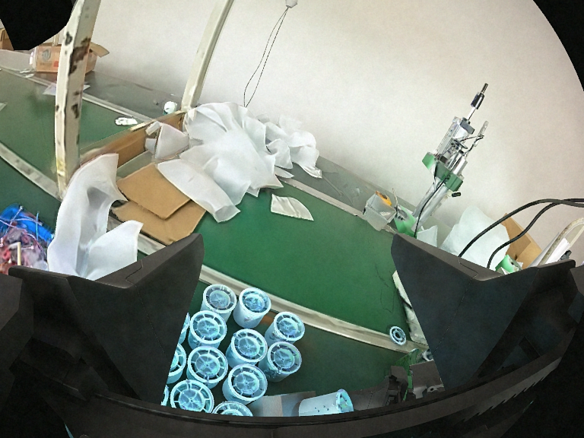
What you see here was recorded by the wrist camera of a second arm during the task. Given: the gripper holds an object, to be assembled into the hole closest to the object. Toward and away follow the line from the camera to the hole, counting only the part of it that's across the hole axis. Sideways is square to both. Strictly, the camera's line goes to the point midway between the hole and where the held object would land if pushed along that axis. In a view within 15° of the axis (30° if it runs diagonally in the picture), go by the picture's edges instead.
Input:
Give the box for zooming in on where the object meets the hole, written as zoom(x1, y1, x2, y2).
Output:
zoom(270, 338, 370, 438)
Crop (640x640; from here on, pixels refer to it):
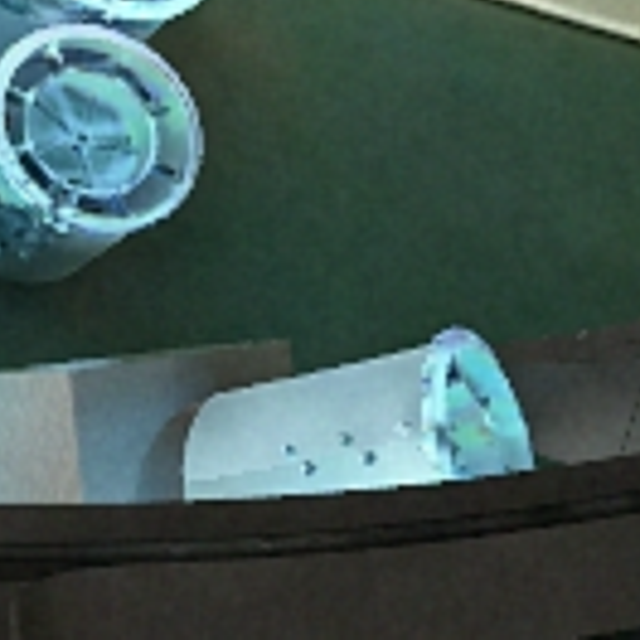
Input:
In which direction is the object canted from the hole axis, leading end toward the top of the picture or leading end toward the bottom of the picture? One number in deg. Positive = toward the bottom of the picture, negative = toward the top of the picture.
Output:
7
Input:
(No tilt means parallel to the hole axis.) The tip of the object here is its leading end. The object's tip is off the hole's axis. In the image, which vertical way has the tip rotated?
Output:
Down
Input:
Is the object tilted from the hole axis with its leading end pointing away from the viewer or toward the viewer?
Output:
Toward
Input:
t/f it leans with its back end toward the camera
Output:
false
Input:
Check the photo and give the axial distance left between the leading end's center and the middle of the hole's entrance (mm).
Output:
4.9 mm
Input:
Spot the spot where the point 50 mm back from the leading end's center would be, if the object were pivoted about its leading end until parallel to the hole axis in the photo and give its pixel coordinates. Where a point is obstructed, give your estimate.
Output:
(463, 488)
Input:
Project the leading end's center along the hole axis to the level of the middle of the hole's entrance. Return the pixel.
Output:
(224, 503)
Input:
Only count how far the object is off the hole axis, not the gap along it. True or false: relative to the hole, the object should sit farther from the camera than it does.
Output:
False
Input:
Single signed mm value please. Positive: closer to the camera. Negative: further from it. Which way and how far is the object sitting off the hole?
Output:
-5.7
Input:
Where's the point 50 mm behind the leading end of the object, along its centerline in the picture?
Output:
(469, 457)
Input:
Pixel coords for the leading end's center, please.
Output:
(244, 502)
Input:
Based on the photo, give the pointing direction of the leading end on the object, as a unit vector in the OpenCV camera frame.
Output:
[-0.85, 0.45, 0.27]
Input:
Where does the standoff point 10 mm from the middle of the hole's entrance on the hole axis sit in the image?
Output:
(251, 521)
